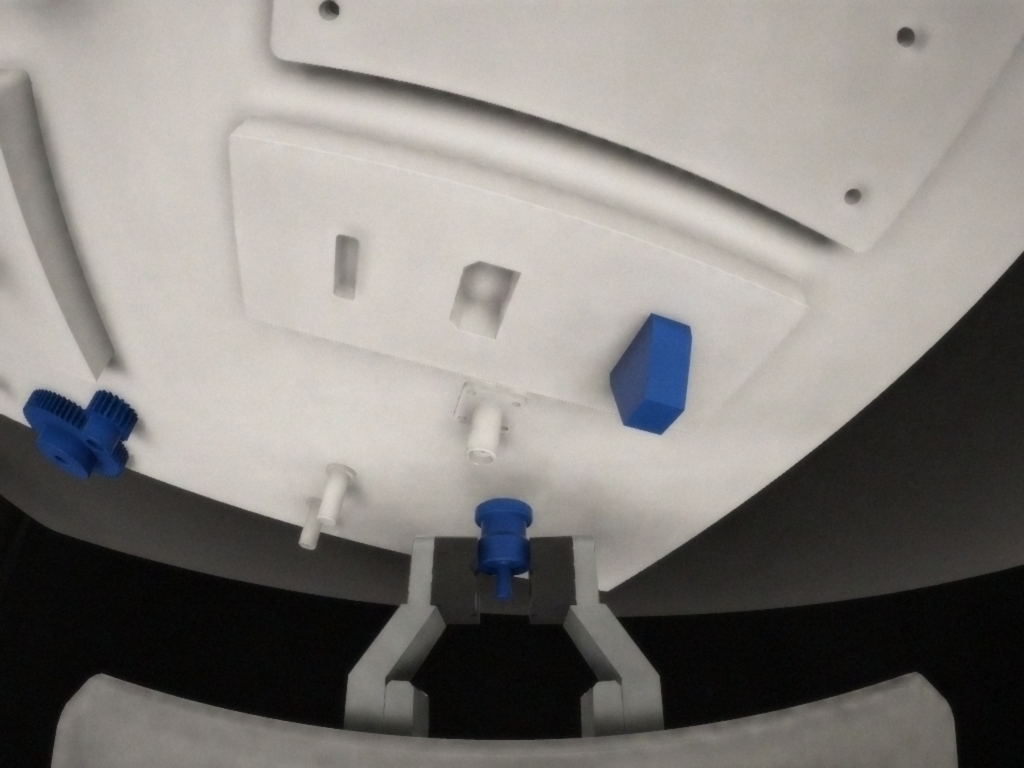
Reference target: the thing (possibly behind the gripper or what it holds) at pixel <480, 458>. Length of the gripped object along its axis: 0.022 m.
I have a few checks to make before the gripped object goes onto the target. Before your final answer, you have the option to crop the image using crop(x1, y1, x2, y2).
crop(430, 420, 650, 640)
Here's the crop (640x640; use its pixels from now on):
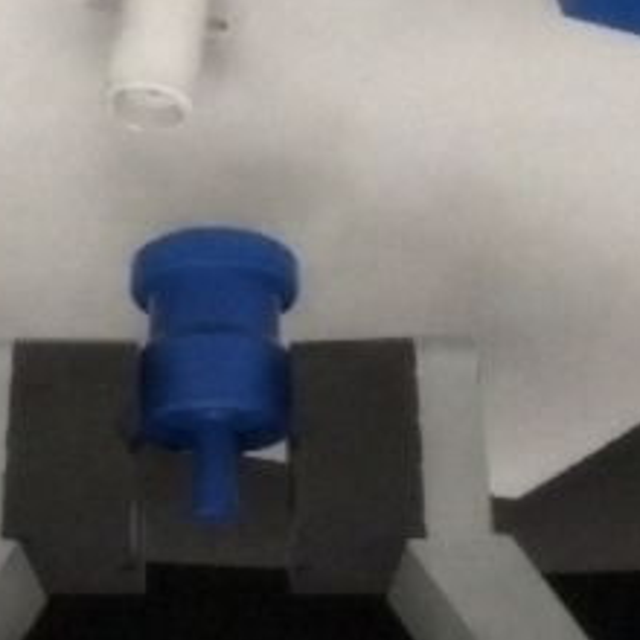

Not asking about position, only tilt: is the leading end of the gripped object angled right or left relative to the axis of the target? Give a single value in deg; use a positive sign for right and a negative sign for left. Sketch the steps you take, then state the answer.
Leading end at [214, 261]
20 mm back along its center line: [214, 488]
If it were straight, that would be at [186, 486]
The difference has a component of 28.0 px right
At about 12.74 px/mm, that's 28.0 / 12.74 = 2.2 mm
Its tail end leans asin(2.2 / 20) = 6° that way, so its leading end points left
Answer: -6

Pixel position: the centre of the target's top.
[147, 110]

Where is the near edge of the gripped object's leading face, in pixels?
[222, 225]

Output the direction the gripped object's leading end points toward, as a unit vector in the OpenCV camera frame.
[0.00, -0.78, 0.62]

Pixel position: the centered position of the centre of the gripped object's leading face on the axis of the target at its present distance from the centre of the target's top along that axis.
[125, 252]

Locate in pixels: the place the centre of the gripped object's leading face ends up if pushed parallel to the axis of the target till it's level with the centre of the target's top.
[232, 119]
